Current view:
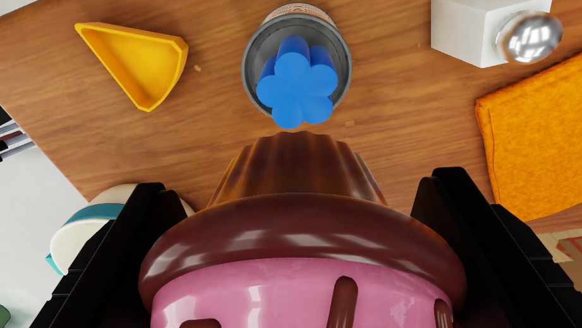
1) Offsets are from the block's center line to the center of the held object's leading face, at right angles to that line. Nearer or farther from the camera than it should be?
nearer
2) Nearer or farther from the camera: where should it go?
farther
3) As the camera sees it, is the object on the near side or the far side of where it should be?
the near side
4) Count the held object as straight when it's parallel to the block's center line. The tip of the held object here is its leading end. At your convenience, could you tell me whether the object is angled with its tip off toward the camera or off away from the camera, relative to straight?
Toward
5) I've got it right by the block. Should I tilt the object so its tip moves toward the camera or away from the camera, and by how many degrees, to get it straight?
Tip away from the camera, 10°
